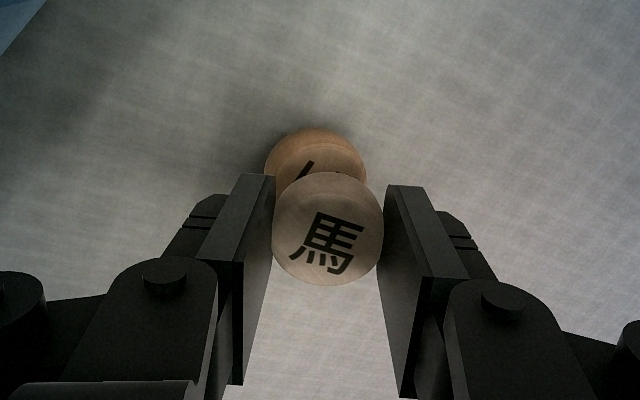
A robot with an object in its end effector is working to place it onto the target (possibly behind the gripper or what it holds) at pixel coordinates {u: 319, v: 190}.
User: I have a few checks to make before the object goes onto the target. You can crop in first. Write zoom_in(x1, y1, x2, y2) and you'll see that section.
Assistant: zoom_in(220, 120, 410, 310)
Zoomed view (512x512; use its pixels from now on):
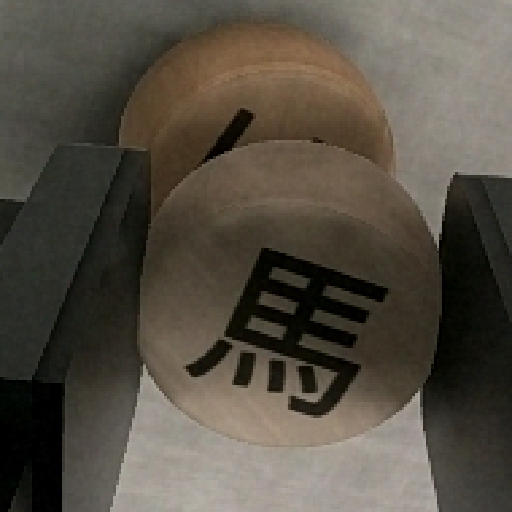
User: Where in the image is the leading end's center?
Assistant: (290, 262)
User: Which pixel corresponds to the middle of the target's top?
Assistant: (268, 190)
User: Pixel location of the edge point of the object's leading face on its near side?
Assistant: (242, 140)
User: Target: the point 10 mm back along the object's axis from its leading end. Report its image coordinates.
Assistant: (287, 331)
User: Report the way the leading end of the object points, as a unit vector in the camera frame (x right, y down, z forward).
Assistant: [0.03, -0.51, 0.86]
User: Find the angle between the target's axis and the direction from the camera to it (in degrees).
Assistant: 34°
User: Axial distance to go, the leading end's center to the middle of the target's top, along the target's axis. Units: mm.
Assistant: 7.4 mm
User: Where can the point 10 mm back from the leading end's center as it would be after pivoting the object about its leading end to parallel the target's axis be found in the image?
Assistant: (320, 333)
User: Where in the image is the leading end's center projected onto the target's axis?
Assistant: (288, 236)
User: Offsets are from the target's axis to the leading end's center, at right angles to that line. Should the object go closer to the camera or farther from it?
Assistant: Closer
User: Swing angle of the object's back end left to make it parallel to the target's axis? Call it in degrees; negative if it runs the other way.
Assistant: -13
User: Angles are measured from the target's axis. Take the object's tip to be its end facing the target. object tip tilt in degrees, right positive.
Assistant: 13
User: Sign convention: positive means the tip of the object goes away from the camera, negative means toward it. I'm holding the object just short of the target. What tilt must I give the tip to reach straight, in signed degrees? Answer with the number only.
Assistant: -7
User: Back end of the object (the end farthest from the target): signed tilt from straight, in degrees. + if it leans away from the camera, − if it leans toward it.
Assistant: -7°
